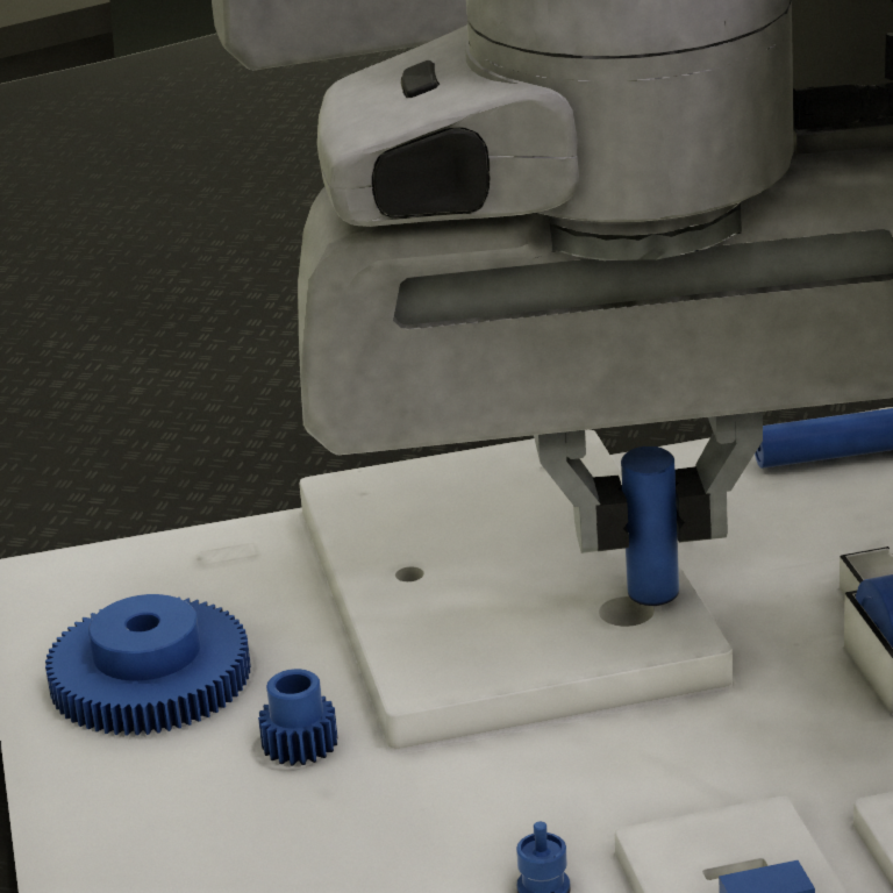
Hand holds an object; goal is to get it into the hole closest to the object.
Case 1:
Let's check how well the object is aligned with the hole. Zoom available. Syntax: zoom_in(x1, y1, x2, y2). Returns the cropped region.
zoom_in(510, 370, 790, 650)
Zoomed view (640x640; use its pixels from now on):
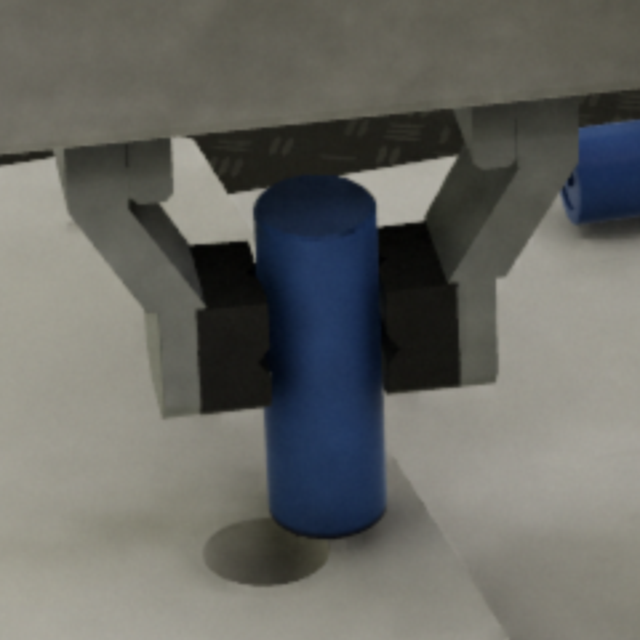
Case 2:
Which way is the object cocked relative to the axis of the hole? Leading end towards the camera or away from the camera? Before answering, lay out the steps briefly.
If it were straight, the object would be seen about 58° from end-on
It's seen about 54° from end-on
Its rear end leans 58 - 54 = 4° towards the camera, so its leading end points away from the camera
=> Away
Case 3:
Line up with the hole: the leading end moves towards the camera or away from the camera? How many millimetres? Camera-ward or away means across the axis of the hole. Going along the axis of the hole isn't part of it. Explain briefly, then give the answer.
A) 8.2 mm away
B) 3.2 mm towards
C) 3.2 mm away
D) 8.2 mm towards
Leading end at [328, 507], hole at [265, 551]
Gap along the axis ≈ 1.5 mm
Pushed straight in, it lands at [328, 516]
Its miss has a component of 32.5 px away from the camera
Scale that way ≈ 3.97 px/mm
Offset = 32.5 / 3.97 = 8.2 mm
=> D
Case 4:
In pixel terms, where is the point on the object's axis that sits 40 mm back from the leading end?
[316, 260]
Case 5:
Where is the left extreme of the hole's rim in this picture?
[202, 552]
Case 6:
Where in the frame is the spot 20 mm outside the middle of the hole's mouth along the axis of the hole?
[261, 423]
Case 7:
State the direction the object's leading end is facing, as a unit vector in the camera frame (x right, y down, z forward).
[0.08, 0.84, 0.53]
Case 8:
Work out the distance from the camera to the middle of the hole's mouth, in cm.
74.1 cm
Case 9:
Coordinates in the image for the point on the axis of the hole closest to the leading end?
[265, 541]
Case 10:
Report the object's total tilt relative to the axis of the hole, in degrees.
4°
